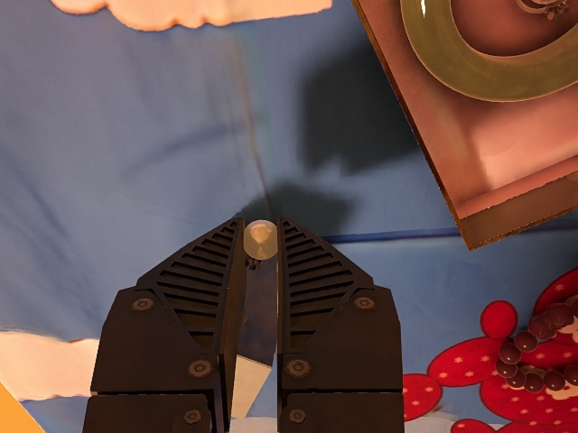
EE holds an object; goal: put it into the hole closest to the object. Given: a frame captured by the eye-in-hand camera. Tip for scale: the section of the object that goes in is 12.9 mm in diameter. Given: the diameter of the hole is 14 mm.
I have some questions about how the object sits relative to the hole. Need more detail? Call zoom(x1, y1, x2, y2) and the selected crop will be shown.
zoom(180, 200, 330, 350)
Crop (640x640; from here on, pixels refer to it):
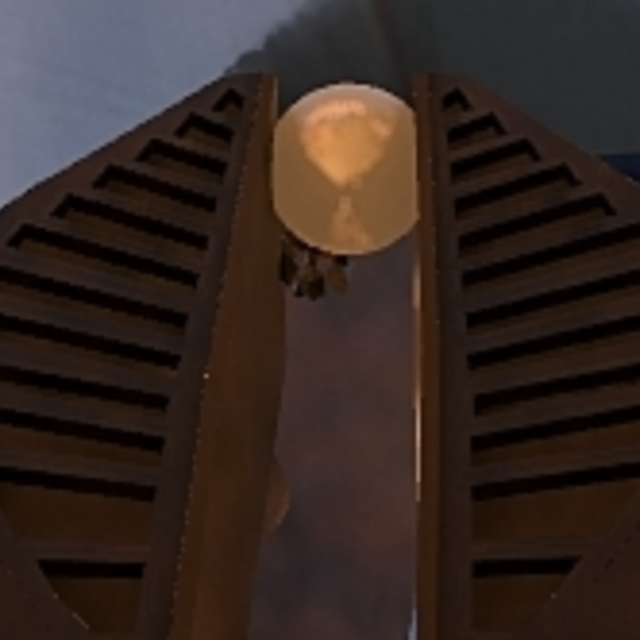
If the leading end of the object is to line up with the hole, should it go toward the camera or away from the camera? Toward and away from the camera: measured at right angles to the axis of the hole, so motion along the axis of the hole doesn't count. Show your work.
Leading end at [297, 295], hole at [212, 479]
Gap along the axis ≈ 19.4 mm
Pushed straight in, it lands at [229, 450]
Its miss has a component of 33.0 px away from the camera
Scale that way ≈ 8.19 px/mm
Offset = 33.0 / 8.19 = 4.0 mm
Final answer: Toward
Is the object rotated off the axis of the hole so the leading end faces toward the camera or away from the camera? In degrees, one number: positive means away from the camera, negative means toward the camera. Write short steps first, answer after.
Leading end at [297, 295]
20 mm back along its center line: [368, 123]
If it were straight, that would be at [376, 113]
The difference has a component of 11.9 px toward the camera
At about 7.13 px/mm, that's 11.9 / 7.13 = 1.7 mm
Its back end leans asin(1.7 / 20) = 5° that way, so its leading end points away from the camera
Final answer: +5
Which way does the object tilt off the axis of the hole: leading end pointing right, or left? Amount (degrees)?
1 degree right
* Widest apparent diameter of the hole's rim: 161 px
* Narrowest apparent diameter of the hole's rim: 117 px
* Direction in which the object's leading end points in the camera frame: [-0.33, 0.74, 0.59]
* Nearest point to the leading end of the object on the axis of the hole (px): [280, 322]
